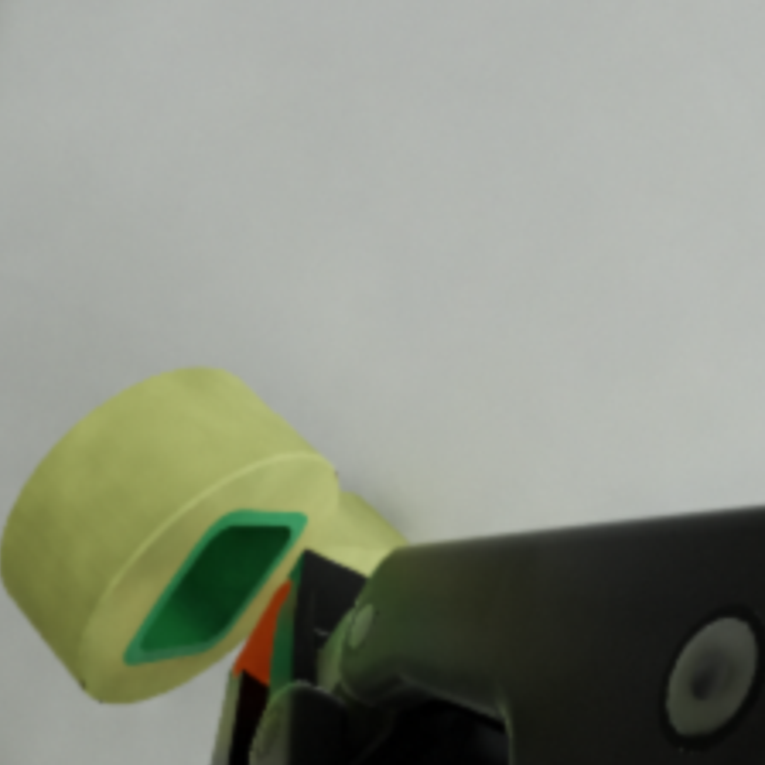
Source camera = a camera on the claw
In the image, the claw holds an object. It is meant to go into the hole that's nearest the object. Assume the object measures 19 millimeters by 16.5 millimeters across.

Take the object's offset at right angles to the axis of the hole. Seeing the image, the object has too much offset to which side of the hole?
The right

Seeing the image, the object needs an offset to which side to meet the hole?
The left

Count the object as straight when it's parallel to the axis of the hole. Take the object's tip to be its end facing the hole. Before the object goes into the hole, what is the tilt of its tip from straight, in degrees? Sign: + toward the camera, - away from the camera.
+11°

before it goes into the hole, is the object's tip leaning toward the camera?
yes

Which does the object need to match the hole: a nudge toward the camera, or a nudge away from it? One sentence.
It needs a nudge toward the camera.

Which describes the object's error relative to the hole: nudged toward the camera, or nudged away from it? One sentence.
It's nudged away from the camera.

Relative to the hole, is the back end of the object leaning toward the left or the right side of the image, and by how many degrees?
Toward the right side, 11 degrees

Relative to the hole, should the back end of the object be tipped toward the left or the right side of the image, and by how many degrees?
Toward the left side, 11 degrees
